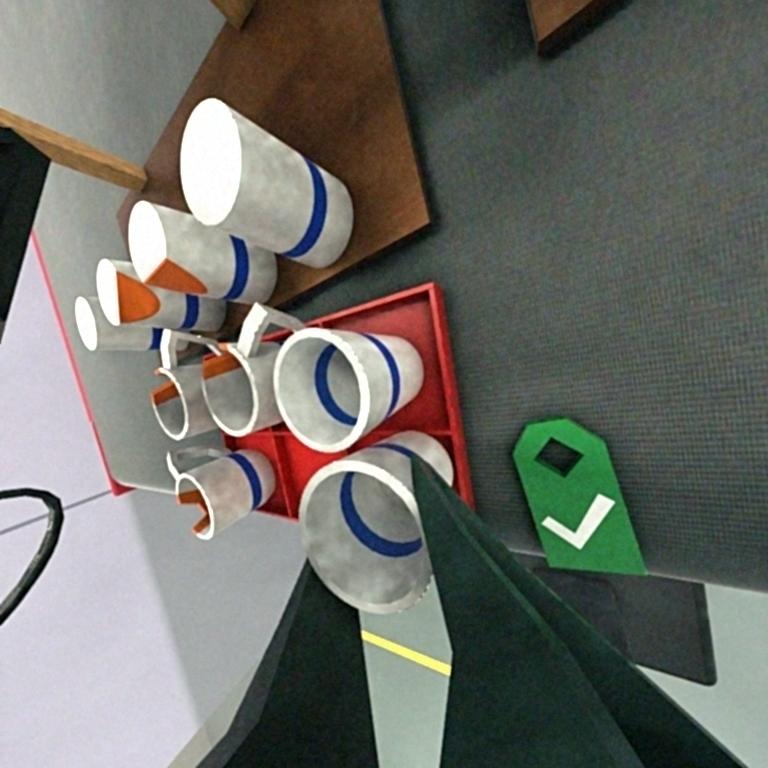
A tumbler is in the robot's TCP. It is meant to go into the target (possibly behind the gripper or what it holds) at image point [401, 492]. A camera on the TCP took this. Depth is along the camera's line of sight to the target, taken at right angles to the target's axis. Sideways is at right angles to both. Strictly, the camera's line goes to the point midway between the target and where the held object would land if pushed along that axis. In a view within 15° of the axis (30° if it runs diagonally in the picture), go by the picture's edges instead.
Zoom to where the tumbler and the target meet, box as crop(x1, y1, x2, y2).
crop(220, 290, 540, 610)
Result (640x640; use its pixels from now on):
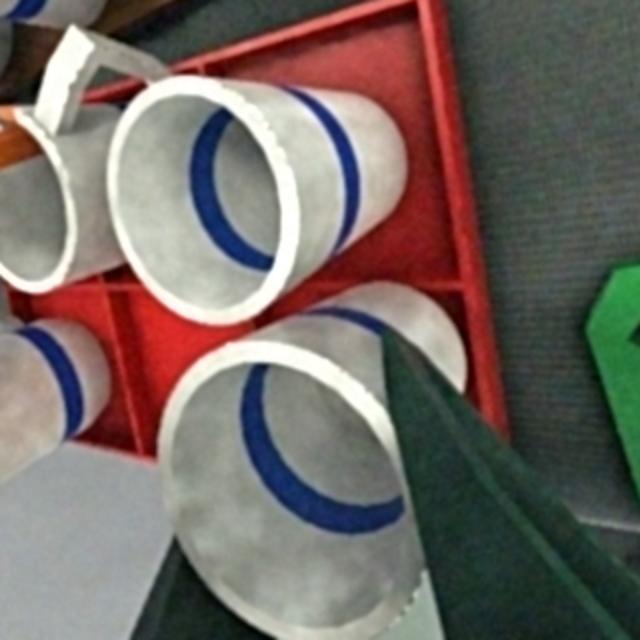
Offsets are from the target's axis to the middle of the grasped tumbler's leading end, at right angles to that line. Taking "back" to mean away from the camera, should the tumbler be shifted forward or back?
back
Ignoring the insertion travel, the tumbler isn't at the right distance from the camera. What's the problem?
It's too close to the camera.
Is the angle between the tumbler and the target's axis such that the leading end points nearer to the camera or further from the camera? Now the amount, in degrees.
10 degrees further
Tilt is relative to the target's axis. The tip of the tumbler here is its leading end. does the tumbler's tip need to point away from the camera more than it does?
no
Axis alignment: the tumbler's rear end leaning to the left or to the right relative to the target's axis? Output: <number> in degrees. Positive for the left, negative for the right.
-1
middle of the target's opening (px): [362, 404]
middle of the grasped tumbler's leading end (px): [387, 357]
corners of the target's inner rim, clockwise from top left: [247, 289], [462, 289], [502, 543], [287, 490]
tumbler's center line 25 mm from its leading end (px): [358, 393]
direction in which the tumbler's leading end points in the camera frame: [0.39, -0.04, 0.92]
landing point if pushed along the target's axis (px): [395, 349]
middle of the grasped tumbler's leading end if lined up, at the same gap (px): [354, 414]
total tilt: 10 degrees
